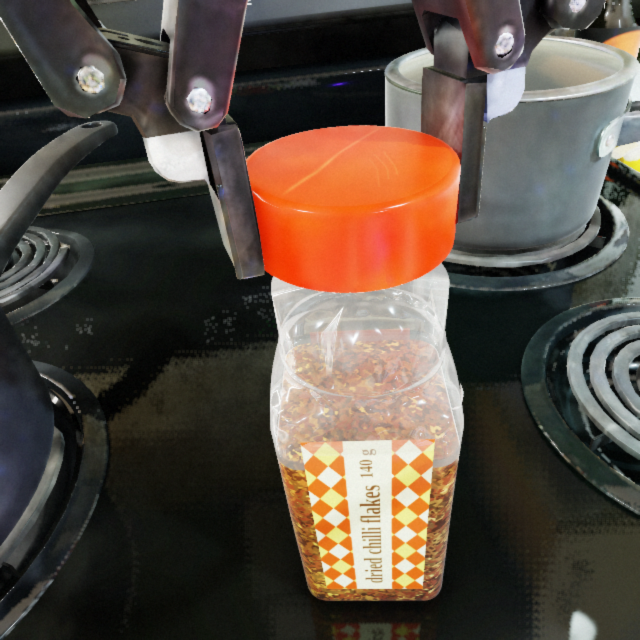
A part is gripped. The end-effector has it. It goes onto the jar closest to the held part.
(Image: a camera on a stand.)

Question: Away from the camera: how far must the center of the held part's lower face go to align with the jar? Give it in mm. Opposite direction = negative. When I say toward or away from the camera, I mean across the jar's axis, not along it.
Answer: -5

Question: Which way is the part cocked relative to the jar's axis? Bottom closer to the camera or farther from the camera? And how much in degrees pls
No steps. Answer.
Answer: farther, 1°

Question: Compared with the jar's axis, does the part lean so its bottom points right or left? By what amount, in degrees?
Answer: left, 1°

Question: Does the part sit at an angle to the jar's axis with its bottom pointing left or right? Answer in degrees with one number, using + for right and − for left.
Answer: -1
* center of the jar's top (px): (358, 278)
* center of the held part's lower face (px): (351, 235)
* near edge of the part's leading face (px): (353, 295)
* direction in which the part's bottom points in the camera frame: [0.07, 0.78, 0.63]

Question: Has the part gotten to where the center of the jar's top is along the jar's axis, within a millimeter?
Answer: no
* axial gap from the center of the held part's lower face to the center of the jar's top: 11 mm
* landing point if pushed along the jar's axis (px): (352, 269)
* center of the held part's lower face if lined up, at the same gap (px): (357, 244)
